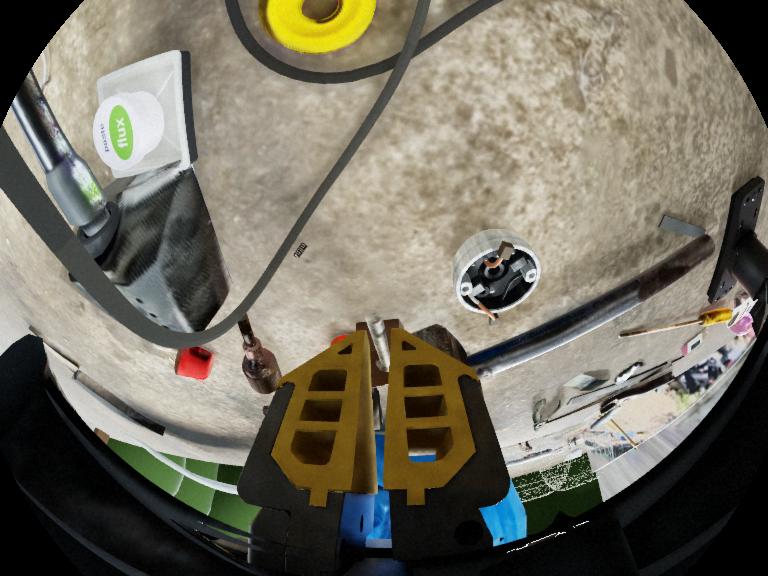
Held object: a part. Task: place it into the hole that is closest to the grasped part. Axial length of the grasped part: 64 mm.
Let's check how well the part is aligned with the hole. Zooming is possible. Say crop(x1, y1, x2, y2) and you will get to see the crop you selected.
crop(330, 310, 430, 410)
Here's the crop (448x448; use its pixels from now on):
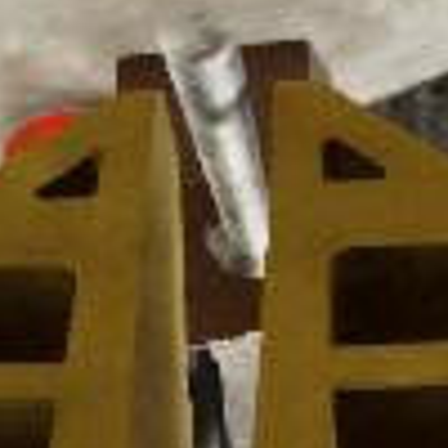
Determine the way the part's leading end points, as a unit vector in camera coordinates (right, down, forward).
[0.07, 0.48, 0.88]
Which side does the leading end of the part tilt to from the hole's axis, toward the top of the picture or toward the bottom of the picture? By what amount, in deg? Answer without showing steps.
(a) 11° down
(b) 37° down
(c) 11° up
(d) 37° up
a
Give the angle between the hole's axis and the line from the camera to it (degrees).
2°
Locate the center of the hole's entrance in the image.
(252, 239)
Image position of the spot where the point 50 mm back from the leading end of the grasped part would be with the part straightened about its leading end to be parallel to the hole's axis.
(253, 224)
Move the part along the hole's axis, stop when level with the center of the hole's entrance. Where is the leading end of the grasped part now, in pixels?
(256, 254)
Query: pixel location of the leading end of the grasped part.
(256, 246)
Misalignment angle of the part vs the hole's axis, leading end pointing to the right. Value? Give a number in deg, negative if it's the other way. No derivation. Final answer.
3
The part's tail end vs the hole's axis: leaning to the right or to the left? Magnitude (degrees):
left, 3°
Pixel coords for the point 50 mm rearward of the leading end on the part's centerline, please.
(215, 100)
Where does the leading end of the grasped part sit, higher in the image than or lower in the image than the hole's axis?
lower
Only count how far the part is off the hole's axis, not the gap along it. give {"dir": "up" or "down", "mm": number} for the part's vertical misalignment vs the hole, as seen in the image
{"dir": "down", "mm": 2.0}
